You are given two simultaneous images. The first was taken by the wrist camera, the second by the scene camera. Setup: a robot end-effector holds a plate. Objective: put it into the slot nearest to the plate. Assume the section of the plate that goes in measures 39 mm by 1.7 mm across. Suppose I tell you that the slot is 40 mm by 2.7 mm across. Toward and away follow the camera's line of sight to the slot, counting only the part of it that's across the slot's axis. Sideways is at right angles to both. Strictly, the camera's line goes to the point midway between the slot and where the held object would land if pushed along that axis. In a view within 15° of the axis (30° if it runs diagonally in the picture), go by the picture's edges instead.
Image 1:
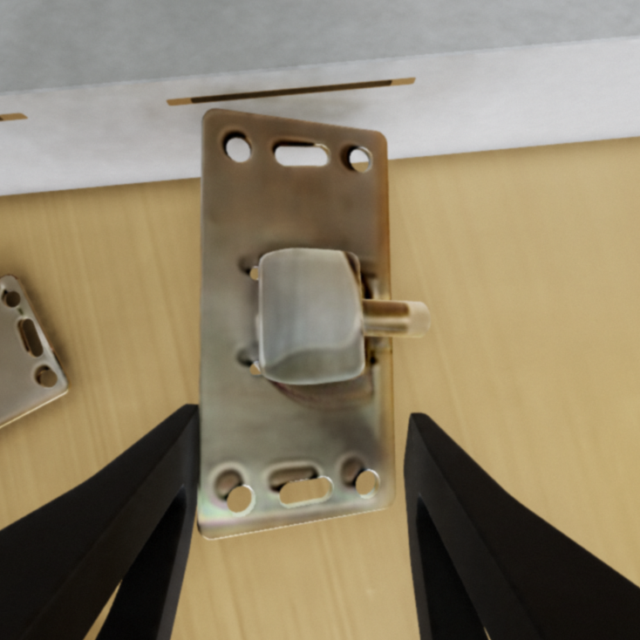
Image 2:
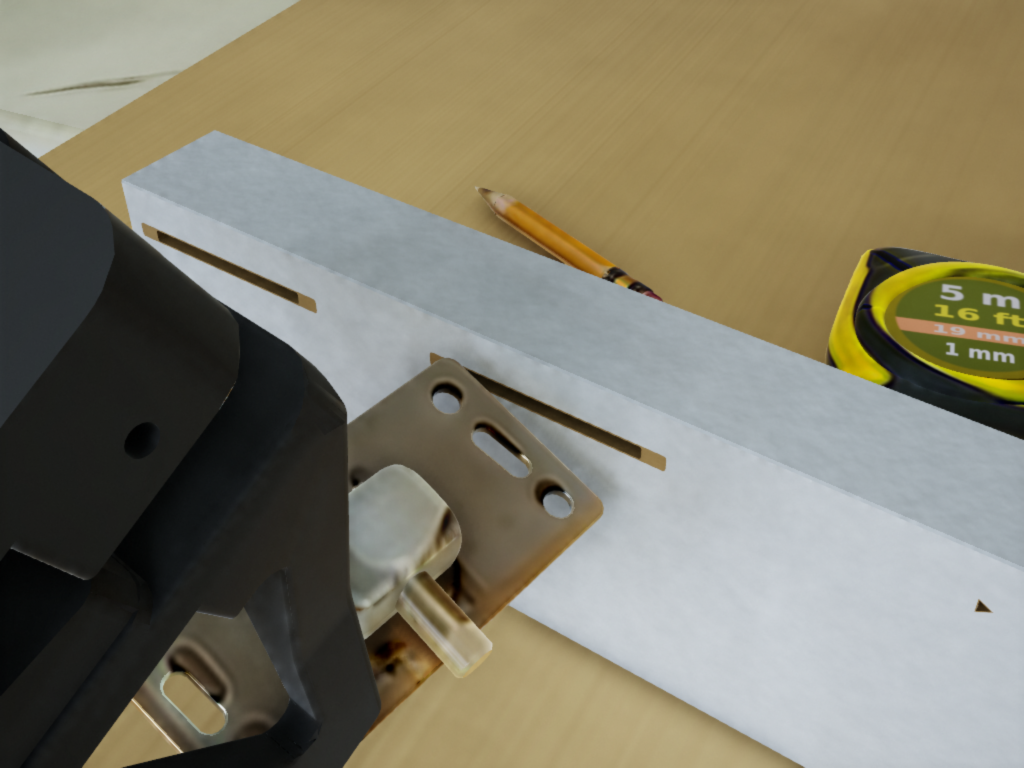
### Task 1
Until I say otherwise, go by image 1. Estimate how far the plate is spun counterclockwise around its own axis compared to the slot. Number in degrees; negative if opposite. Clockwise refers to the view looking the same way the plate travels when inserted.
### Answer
-22
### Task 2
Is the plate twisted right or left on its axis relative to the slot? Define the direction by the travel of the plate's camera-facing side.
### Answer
right
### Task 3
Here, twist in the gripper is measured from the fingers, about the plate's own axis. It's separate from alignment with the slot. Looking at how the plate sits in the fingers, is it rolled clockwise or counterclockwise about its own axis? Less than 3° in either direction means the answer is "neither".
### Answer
clockwise
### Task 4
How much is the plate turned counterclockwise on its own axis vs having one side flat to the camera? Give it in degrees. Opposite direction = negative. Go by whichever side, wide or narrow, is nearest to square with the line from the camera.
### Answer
-22
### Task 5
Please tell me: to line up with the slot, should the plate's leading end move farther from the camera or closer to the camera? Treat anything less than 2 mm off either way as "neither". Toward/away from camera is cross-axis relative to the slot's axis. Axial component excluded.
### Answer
neither
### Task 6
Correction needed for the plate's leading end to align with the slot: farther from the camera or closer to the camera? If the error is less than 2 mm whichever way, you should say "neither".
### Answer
neither
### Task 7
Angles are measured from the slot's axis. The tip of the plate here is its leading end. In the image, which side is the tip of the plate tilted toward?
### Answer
Right
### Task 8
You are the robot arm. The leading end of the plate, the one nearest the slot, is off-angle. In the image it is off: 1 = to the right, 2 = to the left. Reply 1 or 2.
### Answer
1
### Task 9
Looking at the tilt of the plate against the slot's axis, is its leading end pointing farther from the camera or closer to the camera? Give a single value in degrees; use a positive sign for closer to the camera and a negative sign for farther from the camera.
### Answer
1
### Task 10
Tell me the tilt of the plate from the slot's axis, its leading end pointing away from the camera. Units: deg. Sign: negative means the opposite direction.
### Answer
-1
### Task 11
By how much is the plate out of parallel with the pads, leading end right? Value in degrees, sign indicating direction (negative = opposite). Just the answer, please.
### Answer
-3
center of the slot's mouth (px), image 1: (291, 91)
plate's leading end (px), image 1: (298, 118)
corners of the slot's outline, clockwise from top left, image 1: (189, 98), (392, 79), (390, 85), (192, 103)
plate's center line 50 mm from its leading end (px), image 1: (302, 375)
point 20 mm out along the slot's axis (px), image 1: (301, 189)
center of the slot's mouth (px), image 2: (541, 408)
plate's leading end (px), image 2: (526, 428)
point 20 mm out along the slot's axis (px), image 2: (472, 473)
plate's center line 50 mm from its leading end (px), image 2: (308, 607)
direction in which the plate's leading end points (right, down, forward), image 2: [0.65, -0.50, 0.57]
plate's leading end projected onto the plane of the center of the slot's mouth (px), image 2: (545, 410)
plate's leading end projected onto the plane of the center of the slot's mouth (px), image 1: (295, 91)
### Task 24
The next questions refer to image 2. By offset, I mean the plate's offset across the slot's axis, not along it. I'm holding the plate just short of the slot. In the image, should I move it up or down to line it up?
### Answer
up
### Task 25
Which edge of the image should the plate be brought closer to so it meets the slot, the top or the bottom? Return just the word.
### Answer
top
